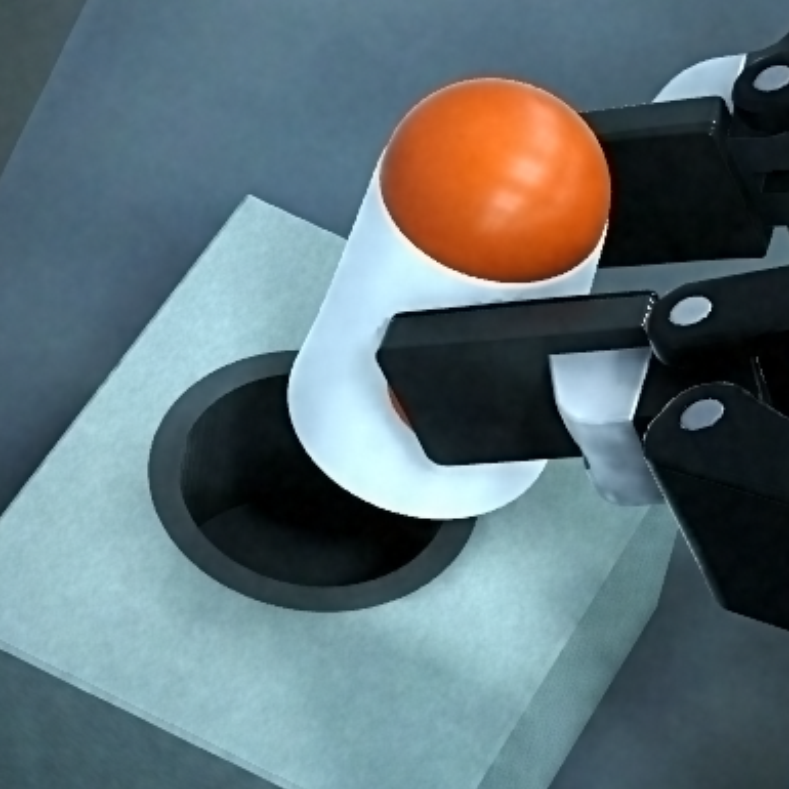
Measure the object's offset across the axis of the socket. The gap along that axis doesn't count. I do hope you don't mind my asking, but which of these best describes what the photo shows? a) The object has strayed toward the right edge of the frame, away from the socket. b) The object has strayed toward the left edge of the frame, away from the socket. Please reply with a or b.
a
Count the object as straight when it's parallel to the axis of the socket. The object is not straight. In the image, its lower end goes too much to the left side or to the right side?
left
